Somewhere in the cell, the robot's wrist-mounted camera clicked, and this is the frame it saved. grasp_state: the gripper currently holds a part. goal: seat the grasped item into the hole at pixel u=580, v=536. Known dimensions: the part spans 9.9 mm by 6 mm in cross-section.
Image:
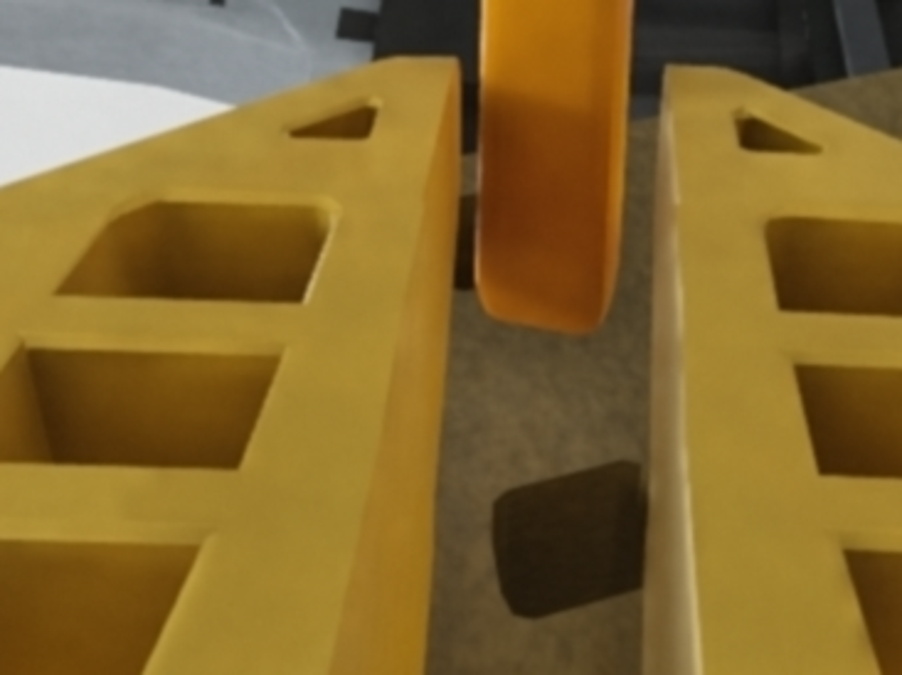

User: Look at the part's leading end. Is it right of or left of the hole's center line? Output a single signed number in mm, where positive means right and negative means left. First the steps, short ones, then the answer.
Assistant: Leading end at (546, 296), hole at (580, 536)
Gap along the axis ≈ 16.5 mm
Pushed straight in, it lands at (542, 409)
Its miss has a component of 45.1 px left
Scale that way ≈ 12.89 px/mm
Offset = 45.1 / 12.89 = 3.5 mm
Answer: -3.5

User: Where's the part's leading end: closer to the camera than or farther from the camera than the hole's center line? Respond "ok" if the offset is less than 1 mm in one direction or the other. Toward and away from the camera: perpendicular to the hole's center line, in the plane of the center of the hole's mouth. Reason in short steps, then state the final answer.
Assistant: Leading end at (546, 296), hole at (580, 536)
Gap along the axis ≈ 16.5 mm
Pushed straight in, it lands at (542, 409)
Its miss has a component of 124.2 px farther from the camera
Scale that way ≈ 13.23 px/mm
Offset = 124.2 / 13.23 = 9.4 mm
Answer: farther

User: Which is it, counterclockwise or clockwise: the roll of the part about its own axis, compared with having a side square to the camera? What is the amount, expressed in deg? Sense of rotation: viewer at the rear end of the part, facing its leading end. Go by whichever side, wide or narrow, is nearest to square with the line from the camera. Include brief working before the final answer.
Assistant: Across its leading end, its midline runs from (484, 285) to (609, 307)
Square to the camera, that would run from (482, 294) to (610, 297)
So it's rolled about 9° clockwise
Answer: clockwise, 9°

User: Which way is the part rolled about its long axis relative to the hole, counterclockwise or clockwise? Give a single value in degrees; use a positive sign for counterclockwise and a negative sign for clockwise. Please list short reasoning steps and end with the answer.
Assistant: Across its leading end, its midline runs from (484, 285) to (609, 307)
Matched to the hole, that would run from (483, 310) to (607, 282)
So it's rolled about 25° clockwise
Answer: -25

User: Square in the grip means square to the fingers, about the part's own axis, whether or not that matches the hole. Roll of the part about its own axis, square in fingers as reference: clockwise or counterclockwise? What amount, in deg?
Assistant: clockwise, 8°
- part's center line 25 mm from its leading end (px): (554, 72)
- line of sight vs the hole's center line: 23°
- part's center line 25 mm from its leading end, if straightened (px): (554, 74)
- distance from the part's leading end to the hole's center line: 10.0 mm
